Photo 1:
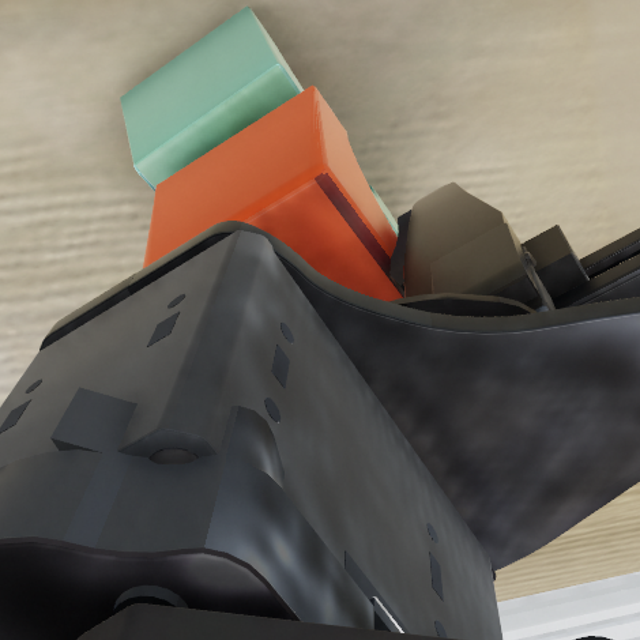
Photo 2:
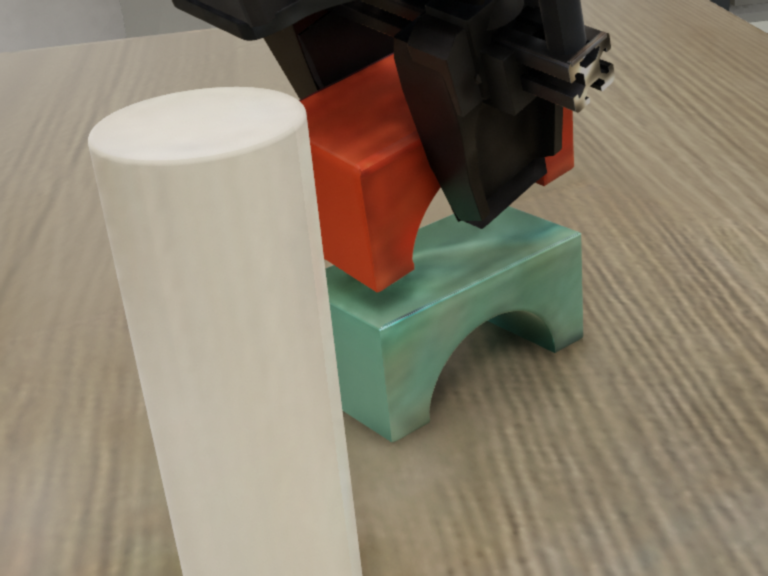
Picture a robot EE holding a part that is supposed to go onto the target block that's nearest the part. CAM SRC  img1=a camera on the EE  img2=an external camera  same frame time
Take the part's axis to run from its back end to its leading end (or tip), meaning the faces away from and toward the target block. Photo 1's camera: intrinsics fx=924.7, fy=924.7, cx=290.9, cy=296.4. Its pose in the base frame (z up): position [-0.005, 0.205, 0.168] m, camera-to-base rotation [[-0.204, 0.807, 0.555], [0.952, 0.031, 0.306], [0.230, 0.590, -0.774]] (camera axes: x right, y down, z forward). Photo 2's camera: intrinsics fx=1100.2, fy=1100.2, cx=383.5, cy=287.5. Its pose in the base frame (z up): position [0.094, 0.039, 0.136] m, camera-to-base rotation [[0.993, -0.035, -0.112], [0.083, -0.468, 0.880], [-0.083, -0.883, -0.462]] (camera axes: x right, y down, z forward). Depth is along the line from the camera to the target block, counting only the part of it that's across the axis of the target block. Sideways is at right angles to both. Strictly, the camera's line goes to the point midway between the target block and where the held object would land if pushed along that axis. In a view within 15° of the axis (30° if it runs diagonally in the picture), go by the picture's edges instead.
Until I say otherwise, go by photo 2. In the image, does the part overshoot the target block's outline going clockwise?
No.
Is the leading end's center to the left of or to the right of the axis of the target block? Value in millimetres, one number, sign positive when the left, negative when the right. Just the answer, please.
+1.2
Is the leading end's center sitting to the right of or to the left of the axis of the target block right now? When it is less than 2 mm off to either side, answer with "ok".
ok
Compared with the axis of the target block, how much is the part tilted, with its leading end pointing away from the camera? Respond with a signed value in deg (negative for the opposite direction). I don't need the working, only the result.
+10.9
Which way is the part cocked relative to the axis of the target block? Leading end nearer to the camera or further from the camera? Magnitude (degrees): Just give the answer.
10.9° further
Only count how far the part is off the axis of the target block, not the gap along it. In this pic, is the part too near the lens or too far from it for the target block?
Too far
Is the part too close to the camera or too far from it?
Too far
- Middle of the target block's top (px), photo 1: (297, 232)
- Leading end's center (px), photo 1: (332, 263)
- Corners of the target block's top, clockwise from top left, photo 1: (130, 167), (281, 61), (436, 285), (309, 366)
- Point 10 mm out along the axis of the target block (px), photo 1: (310, 262)
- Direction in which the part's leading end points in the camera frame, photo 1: [-0.04, -0.57, 0.82]
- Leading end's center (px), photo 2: (431, 200)
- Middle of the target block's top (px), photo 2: (441, 255)
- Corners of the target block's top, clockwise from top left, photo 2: (291, 281), (489, 196), (584, 231), (380, 329)
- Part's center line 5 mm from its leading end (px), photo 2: (430, 181)
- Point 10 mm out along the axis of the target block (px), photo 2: (438, 214)
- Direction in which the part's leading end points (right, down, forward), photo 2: [0.10, 0.78, 0.62]
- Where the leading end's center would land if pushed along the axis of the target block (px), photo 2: (435, 249)
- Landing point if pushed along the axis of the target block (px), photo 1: (314, 226)
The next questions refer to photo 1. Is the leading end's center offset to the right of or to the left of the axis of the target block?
Right
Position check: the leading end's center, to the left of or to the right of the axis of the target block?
Right
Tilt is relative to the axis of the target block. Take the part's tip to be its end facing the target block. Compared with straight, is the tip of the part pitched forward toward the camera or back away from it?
The tip is pitched back away from the camera.
